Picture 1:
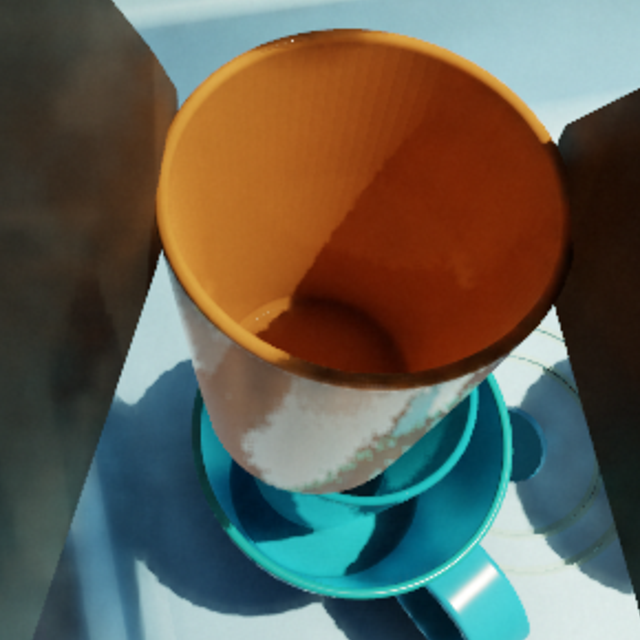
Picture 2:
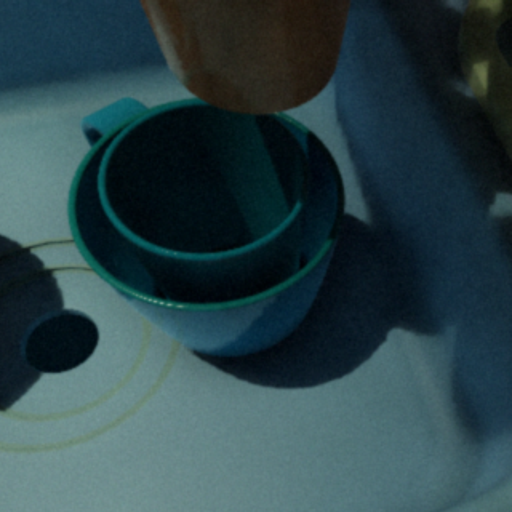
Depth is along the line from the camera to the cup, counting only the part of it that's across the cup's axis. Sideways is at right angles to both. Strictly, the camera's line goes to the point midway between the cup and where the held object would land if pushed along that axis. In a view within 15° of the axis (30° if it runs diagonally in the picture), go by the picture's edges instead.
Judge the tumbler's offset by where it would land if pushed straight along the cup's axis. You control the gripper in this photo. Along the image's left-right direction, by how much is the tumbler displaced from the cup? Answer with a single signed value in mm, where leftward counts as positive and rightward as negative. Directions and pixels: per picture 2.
-13 mm

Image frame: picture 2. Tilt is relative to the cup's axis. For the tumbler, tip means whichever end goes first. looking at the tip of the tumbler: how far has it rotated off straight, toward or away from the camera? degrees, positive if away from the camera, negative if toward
+4°

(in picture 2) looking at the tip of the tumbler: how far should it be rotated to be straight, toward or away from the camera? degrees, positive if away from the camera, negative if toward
-4°

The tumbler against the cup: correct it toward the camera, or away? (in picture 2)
toward the camera
